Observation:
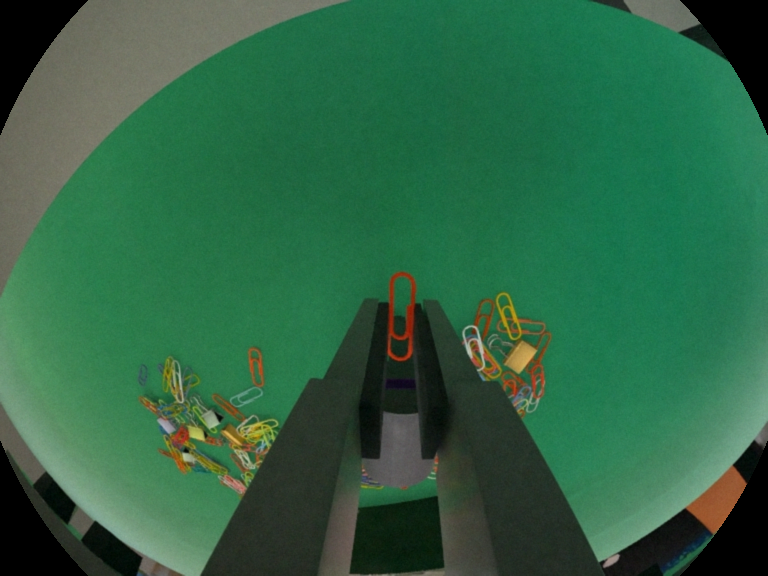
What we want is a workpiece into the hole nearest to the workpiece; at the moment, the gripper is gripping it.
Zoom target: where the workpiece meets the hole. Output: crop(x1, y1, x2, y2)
crop(330, 260, 480, 410)
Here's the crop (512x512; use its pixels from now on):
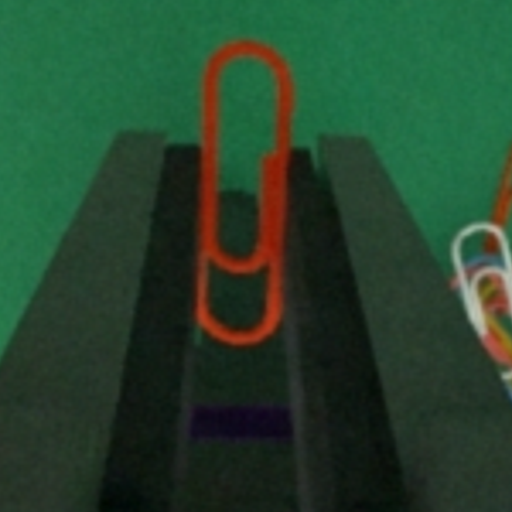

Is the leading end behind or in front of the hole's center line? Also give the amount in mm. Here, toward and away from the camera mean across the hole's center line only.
Behind, 0.2 mm

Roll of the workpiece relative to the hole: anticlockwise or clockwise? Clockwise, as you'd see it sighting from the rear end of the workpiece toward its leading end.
Clockwise

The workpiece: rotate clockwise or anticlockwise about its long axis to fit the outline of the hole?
Anticlockwise

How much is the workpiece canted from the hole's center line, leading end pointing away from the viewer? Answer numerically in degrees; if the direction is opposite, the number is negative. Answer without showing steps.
0

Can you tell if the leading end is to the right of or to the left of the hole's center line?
Left

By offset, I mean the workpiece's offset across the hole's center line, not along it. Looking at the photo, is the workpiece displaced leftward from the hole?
Yes

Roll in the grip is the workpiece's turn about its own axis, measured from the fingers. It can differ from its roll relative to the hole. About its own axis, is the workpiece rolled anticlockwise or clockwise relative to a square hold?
Clockwise
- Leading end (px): (234, 343)
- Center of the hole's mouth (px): (248, 422)
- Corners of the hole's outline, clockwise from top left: (188, 408), (307, 409), (311, 436), (187, 436)
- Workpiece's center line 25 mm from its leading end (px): (242, 72)
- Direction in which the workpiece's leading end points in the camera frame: [0.00, 0.95, 0.31]
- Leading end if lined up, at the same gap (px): (252, 345)
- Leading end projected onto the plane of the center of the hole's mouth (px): (231, 421)
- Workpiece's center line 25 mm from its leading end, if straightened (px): (243, 72)
